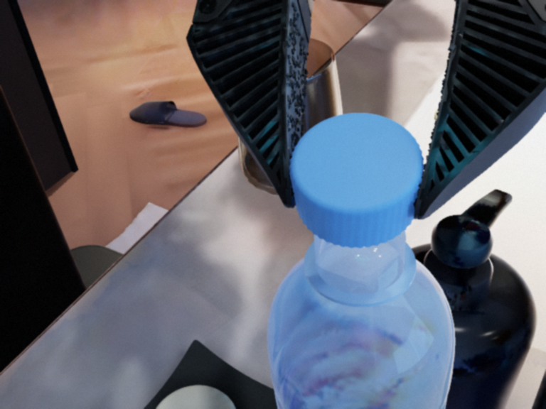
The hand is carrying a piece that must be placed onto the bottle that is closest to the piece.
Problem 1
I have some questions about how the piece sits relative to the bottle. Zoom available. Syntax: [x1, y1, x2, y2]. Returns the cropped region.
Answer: [190, 79, 520, 409]
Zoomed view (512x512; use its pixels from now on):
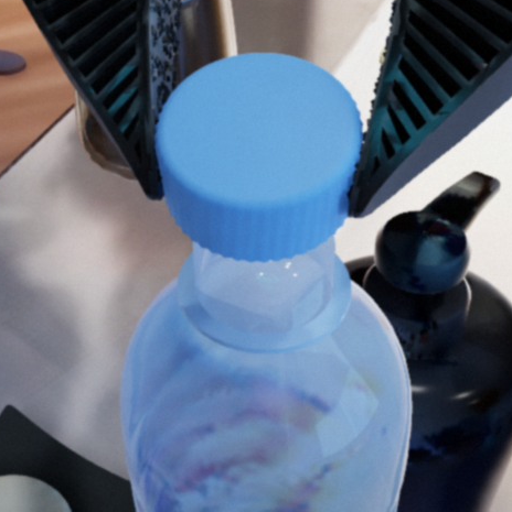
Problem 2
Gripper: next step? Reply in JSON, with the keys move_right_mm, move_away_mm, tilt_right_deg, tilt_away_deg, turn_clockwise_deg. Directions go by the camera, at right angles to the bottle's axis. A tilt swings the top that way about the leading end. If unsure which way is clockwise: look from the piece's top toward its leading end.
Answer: {"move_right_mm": 0.7, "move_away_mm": 8.8, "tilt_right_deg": 2, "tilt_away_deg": 14, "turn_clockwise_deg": 0}
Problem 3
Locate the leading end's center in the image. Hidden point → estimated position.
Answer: (259, 180)
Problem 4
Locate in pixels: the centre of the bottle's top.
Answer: (263, 242)
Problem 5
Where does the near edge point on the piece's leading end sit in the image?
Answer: (260, 262)
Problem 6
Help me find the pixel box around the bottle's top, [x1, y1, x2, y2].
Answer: [192, 196, 336, 293]
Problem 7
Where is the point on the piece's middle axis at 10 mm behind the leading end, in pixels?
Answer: (257, 140)
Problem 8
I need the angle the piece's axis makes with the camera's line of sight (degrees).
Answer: 36°
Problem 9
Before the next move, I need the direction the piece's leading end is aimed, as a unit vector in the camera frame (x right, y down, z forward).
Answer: [0.14, 0.58, 0.80]
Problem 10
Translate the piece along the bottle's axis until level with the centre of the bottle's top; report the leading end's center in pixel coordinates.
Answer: (259, 277)
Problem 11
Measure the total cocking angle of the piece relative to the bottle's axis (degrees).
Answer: 15°
